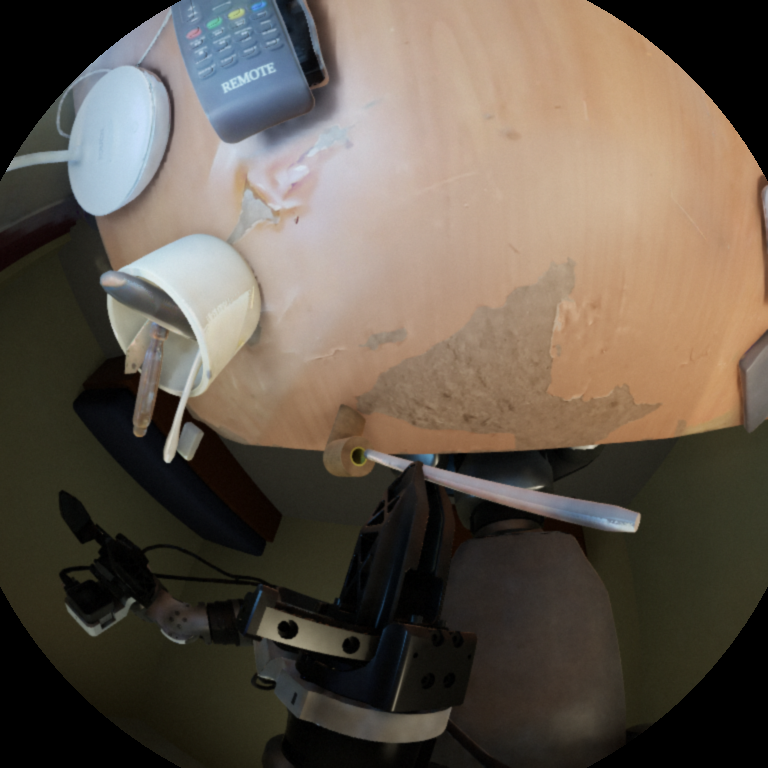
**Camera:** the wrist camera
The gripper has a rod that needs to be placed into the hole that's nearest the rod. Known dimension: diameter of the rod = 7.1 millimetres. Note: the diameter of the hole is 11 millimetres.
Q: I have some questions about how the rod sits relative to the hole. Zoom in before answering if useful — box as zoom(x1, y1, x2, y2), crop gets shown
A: zoom(330, 390, 430, 490)
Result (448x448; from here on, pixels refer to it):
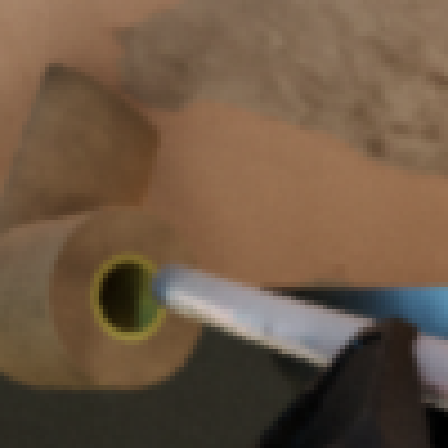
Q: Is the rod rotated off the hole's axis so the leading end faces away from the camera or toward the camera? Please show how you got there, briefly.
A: Leading end at [172, 286]
50 mm back along its center line: [325, 337]
If it were straight, that would be at [386, 260]
The difference has a component of 60.4 px toward the camera
At about 6.23 px/mm, that's 60.4 / 6.23 = 9.7 mm
Its tail end leans asin(9.7 / 50) = 11° that way, so its leading end points away from the camera
Final answer: away
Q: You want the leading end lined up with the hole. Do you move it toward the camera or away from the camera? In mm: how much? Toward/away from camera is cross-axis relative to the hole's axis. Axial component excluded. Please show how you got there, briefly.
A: Leading end at [172, 286], hole at [130, 297]
Gap along the axis ≈ 2.6 mm
Pushed straight in, it lands at [163, 287]
Its miss has a component of 34.4 px away from the camera
Scale that way ≈ 5.51 px/mm
Offset = 34.4 / 5.51 = 6.2 mm
Final answer: toward, 6.2 mm
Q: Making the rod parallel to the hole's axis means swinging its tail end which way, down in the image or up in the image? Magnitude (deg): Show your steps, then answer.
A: Leading end at [172, 286]
50 mm back along its center line: [325, 337]
If it were straight, that would be at [386, 260]
The difference has a component of 67.5 px down in the image
At about 8.05 px/mm, that's 67.5 / 8.05 = 8.4 mm
Its tail end leans asin(8.4 / 50) = 10° that way, so its leading end points up in the image
Final answer: up, 10°
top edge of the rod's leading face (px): [171, 263]
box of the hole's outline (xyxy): [98, 261, 160, 333]
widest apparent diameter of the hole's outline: 72 px
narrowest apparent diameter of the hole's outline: 62 px
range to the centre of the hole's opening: 20.8 cm
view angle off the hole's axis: 31°
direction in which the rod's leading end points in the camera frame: [-0.42, 0.09, 0.90]
